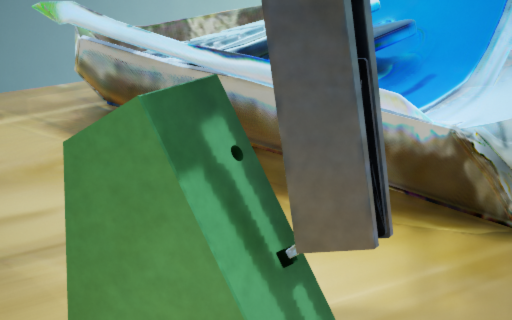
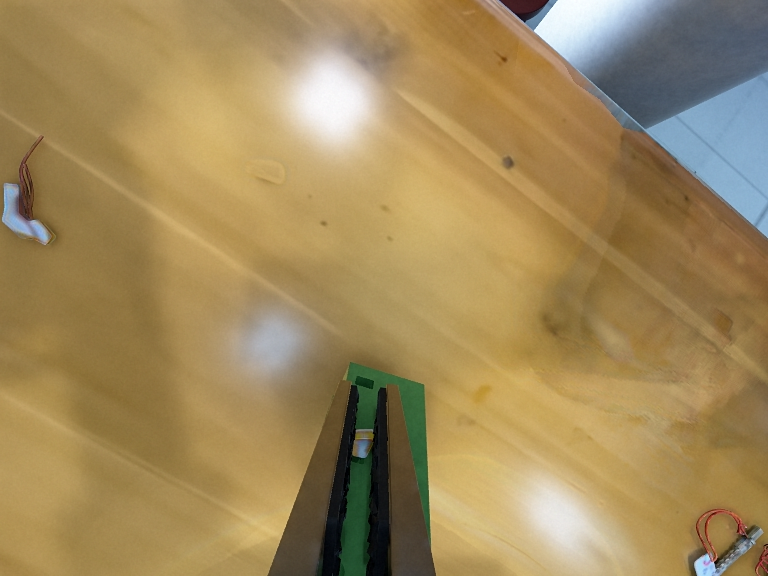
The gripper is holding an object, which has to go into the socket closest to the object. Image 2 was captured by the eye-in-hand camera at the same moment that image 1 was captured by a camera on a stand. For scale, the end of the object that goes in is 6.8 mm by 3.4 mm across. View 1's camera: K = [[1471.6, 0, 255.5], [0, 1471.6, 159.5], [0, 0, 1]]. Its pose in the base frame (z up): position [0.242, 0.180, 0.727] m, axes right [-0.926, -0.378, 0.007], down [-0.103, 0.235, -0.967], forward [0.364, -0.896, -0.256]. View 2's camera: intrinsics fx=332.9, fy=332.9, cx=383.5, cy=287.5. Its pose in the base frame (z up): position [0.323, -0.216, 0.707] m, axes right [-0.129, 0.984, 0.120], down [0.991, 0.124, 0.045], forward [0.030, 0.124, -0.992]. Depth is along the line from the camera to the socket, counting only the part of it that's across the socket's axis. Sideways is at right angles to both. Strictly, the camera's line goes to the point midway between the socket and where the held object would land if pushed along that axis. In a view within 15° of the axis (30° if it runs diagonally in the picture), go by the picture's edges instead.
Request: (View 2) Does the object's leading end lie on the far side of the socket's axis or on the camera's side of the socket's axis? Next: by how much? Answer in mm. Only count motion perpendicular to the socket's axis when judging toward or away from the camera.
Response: 0 mm
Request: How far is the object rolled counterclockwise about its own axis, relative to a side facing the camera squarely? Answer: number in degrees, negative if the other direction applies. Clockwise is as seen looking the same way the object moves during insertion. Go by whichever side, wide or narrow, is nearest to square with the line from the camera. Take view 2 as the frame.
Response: 11.6
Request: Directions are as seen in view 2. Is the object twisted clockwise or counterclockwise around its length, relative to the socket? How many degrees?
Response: Counterclockwise, 2.9°
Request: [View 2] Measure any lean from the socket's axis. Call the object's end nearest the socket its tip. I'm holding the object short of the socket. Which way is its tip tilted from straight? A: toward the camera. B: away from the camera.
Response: B
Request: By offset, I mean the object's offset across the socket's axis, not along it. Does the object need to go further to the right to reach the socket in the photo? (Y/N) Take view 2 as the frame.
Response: N
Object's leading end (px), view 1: (289, 253)
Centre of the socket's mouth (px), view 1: (287, 256)
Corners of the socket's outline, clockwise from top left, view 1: (275, 252), (291, 245), (298, 260), (283, 268)
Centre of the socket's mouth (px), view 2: (353, 454)
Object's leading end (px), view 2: (359, 454)
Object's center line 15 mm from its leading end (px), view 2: (365, 433)
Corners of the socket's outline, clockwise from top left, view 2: (343, 445), (365, 451), (363, 464), (341, 458)
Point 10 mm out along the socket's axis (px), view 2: (361, 440)
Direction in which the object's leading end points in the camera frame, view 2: [-0.19, 0.77, 0.61]
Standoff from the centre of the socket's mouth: 2 mm
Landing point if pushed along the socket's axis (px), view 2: (357, 457)
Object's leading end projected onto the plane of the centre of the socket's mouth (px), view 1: (283, 256)
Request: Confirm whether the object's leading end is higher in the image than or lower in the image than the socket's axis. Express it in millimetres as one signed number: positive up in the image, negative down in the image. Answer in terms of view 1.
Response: 1
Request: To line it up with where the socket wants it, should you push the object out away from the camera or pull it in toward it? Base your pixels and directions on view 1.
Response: Push out
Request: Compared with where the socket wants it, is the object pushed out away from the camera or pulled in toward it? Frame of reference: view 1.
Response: Pulled in
